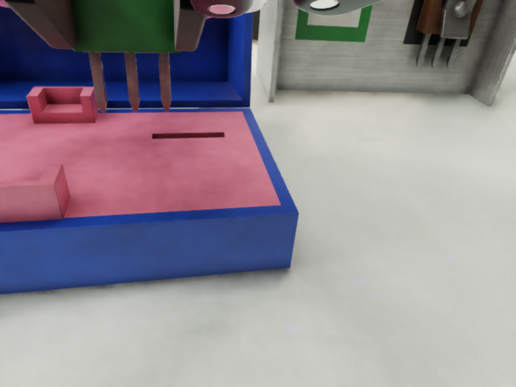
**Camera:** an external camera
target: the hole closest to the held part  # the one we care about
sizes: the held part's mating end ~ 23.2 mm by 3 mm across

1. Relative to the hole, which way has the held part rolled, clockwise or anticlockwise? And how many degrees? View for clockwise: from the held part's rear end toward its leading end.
3 degrees anticlockwise
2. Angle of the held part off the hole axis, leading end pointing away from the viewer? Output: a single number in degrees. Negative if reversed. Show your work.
Leading end at (135, 111)
30 mm back along its center line: (125, 13)
If it were straight, that would be at (125, 13)
The difference has a component of 0.2 px away from the viewer
At about 0.68 px/mm, that's 0.2 / 0.68 = 0.3 mm
Its rear end leans asin(0.3 / 30) = 1° that way, so its leading end points toward the viewer
Final answer: -1
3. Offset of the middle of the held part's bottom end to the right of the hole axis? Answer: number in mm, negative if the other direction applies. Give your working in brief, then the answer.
Leading end at (135, 111), hole at (189, 135)
Gap along the axis ≈ 8.0 mm
Pushed straight in, it lands at (138, 133)
Its miss has a component of 51.0 px to the left
Scale that way ≈ 2.99 px/mm
Offset = 51.0 / 2.99 = 17.1 mm
Final answer: -17.1
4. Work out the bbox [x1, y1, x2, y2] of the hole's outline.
[152, 132, 224, 139]
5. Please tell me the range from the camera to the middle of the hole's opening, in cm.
14.0 cm
